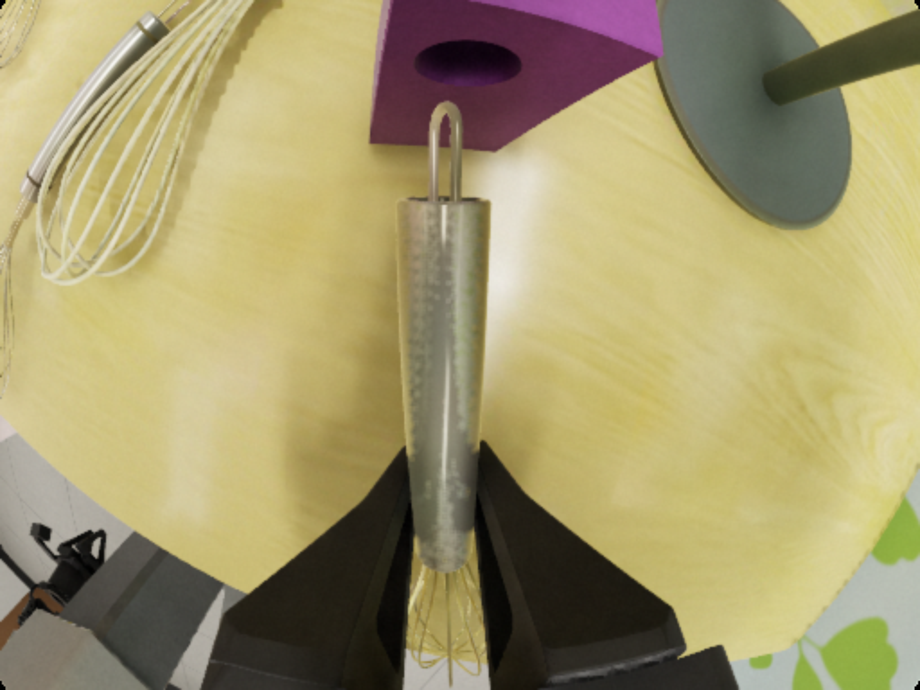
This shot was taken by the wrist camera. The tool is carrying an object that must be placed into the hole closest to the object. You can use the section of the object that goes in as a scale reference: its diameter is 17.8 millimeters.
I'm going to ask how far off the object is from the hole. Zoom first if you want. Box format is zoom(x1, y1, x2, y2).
zoom(140, 0, 670, 530)
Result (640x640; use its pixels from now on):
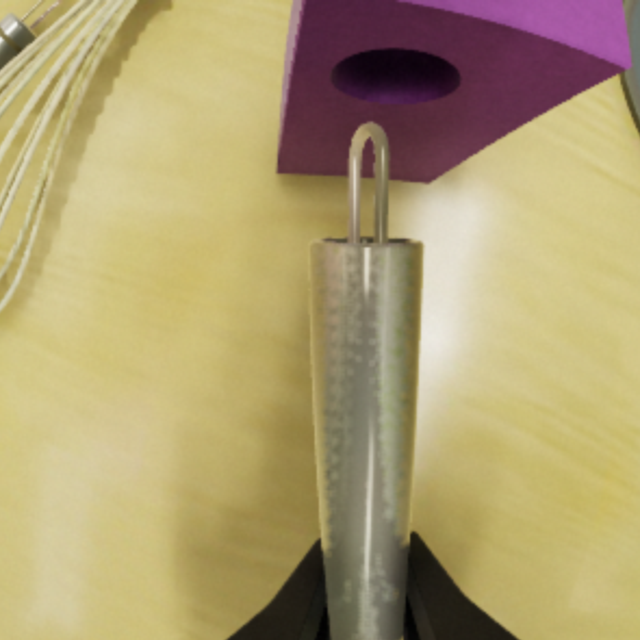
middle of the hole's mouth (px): (395, 79)
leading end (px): (368, 122)
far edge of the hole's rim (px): (393, 104)
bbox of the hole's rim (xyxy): [330, 48, 460, 104]
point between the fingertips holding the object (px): (366, 554)
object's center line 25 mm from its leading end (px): (366, 280)
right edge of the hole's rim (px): (460, 83)
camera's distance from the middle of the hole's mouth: 8.2 cm
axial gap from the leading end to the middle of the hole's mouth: 9.4 mm
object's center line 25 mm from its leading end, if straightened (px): (363, 282)
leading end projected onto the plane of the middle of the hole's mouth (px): (370, 70)
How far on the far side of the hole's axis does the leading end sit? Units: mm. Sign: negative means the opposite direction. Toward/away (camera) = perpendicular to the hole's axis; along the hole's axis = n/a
-3.0
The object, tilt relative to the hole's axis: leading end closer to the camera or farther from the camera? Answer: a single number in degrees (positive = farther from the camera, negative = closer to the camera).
-11
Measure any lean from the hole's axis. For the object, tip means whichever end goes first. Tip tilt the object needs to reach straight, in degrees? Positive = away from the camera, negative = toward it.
+11°
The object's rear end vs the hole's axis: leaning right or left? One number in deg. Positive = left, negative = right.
-1
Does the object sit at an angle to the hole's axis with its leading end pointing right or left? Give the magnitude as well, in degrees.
1 degree left
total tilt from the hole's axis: 11 degrees
